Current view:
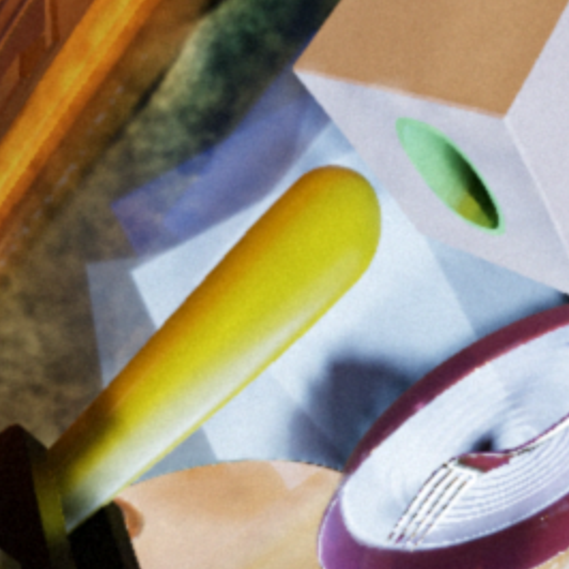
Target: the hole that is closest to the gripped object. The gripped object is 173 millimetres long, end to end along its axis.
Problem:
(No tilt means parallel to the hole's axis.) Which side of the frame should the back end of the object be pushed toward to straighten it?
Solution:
Right
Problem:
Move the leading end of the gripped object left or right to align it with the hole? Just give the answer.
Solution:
Right
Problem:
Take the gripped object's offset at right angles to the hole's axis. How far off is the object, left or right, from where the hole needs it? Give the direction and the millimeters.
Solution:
10.8 mm left
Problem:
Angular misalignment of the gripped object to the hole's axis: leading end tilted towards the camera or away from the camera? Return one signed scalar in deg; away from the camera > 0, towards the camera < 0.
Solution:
5.2
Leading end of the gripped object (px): (371, 188)
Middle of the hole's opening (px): (453, 180)
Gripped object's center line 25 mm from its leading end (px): (264, 297)
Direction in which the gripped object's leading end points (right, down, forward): [0.72, -0.68, 0.13]
